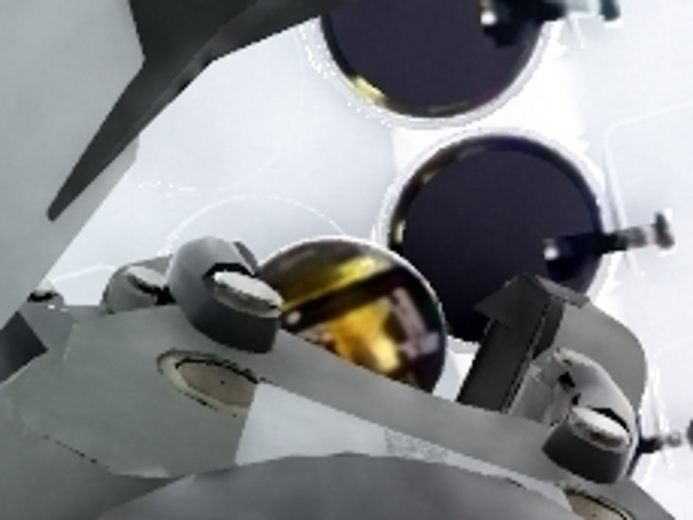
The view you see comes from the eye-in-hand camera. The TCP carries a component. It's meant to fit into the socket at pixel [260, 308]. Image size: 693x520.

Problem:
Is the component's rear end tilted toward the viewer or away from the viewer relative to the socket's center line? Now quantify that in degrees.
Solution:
1° away
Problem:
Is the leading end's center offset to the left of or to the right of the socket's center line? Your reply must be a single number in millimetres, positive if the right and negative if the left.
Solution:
+17.5
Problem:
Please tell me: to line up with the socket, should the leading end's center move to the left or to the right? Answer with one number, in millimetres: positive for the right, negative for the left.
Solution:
-17.5
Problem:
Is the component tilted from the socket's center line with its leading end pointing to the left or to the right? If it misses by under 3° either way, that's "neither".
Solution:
neither
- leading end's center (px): (337,339)
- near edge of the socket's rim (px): (296,203)
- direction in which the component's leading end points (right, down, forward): [0.11, -0.23, 0.97]
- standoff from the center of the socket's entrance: 4.0 mm
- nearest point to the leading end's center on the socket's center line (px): (257,314)
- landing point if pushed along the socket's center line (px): (339,332)
